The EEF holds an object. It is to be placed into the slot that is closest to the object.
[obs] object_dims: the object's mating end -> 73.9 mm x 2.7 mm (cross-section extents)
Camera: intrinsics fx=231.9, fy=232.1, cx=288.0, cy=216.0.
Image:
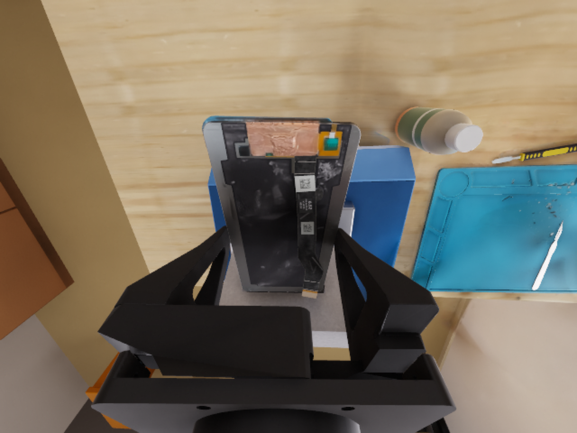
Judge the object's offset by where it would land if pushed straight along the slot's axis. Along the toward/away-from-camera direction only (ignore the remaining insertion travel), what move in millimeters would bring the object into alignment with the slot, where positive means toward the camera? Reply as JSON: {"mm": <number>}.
{"mm": -4.6}
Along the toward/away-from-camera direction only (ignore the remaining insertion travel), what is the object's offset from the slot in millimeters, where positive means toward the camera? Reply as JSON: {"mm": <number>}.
{"mm": 4.6}
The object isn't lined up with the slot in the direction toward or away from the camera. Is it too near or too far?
Too near
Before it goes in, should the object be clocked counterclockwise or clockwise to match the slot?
clockwise
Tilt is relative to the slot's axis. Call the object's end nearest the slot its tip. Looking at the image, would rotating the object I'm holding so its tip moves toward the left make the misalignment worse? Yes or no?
Yes
